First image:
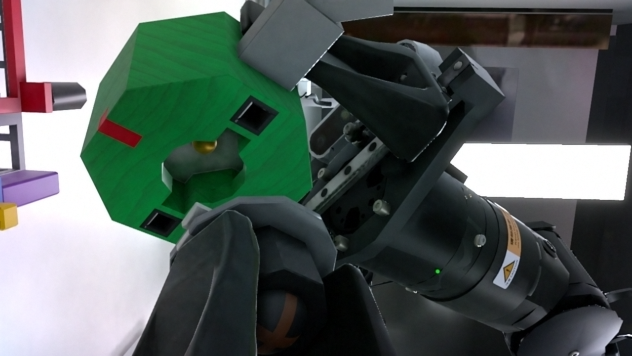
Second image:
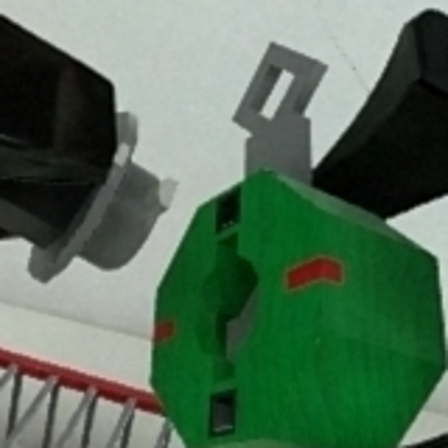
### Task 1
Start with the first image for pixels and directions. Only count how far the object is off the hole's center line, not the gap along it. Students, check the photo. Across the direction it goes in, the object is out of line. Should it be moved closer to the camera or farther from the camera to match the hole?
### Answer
Farther
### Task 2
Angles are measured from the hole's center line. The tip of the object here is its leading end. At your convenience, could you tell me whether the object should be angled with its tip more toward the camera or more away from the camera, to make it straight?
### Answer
Toward
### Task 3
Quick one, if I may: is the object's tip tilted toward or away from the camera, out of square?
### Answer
Away
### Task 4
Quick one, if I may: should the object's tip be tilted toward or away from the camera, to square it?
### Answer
Toward
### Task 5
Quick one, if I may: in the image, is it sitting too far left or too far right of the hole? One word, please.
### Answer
right
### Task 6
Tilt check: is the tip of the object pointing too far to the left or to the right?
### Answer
left
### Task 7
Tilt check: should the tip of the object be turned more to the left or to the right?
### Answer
right
